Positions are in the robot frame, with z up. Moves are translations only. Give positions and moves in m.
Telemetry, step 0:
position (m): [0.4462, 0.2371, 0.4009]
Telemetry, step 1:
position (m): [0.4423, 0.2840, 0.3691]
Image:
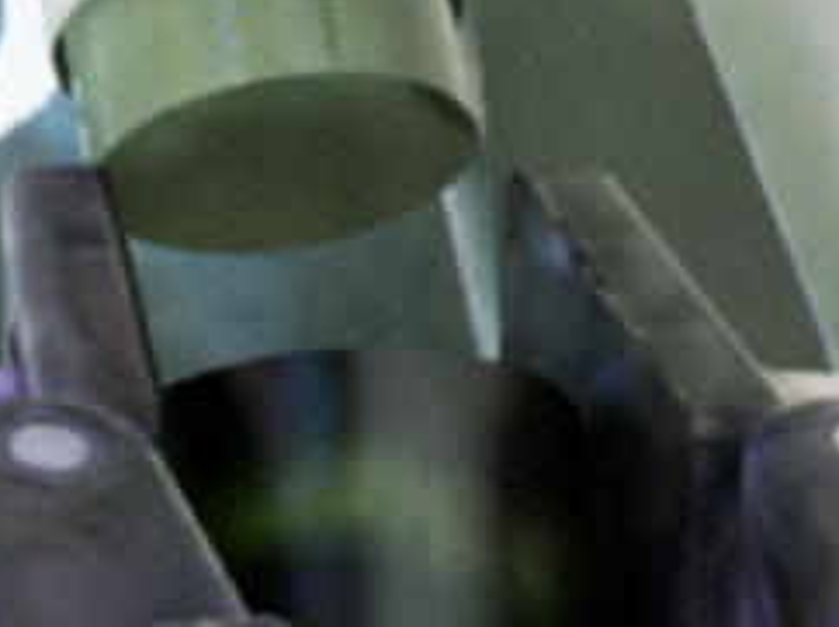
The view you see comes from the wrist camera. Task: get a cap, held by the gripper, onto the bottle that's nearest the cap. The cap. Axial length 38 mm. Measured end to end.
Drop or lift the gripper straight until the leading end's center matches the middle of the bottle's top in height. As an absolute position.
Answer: [0.4423, 0.2840, 0.3495]
